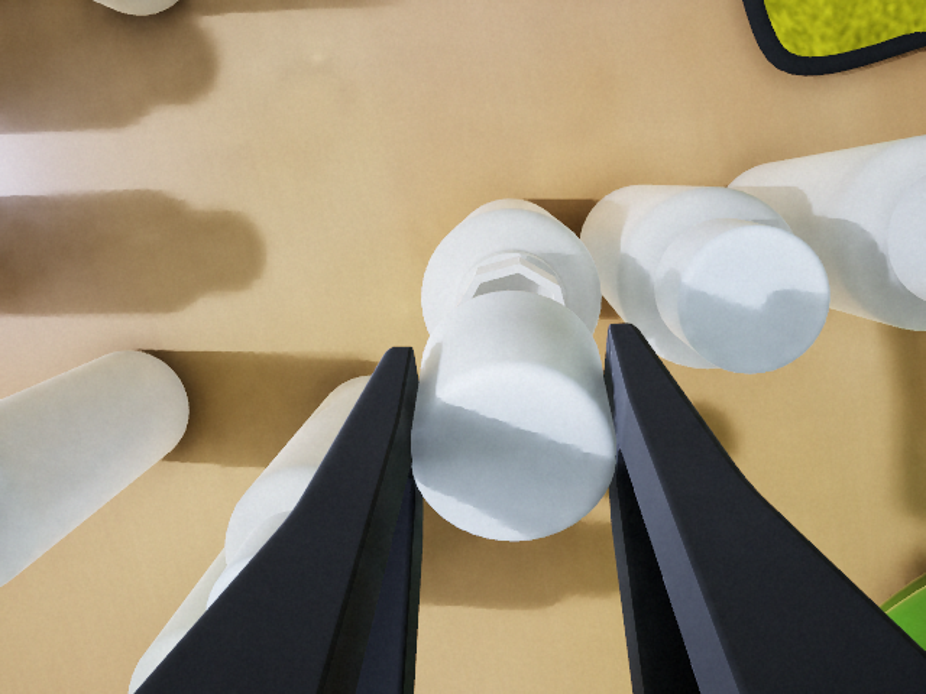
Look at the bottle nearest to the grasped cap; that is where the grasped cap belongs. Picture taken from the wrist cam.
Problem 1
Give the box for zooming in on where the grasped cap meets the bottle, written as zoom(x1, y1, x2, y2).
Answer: zoom(310, 200, 650, 540)
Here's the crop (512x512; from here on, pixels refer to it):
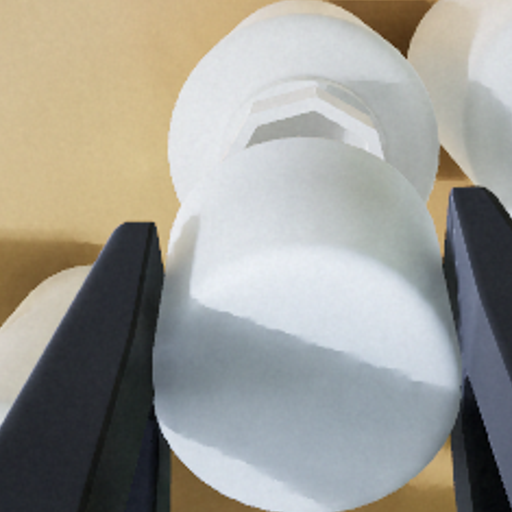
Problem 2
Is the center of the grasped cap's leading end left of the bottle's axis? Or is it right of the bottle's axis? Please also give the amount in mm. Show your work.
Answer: Leading end at (302, 260), bottle at (304, 185)
Gap along the axis ≈ 25.5 mm
Pushed straight on, it lands at (302, 211)
Its miss has a component of 2.4 px left
Scale that way ≈ 8.94 px/mm
Offset = 2.4 / 8.94 = 0.3 mm
=> Left, 0.3 mm
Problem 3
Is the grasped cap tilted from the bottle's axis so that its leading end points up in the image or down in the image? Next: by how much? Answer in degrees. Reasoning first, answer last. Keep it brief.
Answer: Leading end at (302, 260)
20 mm back along its center line: (305, 374)
If it were straight, that would be at (303, 314)
The difference has a component of 62.1 px down in the image
At about 12.21 px/mm, that's 62.1 / 12.21 = 5.1 mm
Its rear end leans asin(5.1 / 20) = 15° that way, so its leading end points up in the image
=> Up, 15°
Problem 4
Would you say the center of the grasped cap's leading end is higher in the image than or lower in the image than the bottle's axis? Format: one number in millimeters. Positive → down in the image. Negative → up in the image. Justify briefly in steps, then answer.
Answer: Leading end at (302, 260), bottle at (304, 185)
Gap along the axis ≈ 25.5 mm
Pushed straight on, it lands at (302, 211)
Its miss has a component of 26.1 px down in the image
Scale that way ≈ 8.8 px/mm
Offset = 26.1 / 8.8 = 3.0 mm
=> 3.0
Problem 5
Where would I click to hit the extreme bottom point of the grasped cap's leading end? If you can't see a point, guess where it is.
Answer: (301, 375)
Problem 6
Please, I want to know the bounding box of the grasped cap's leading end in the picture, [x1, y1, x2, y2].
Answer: [168, 134, 438, 375]
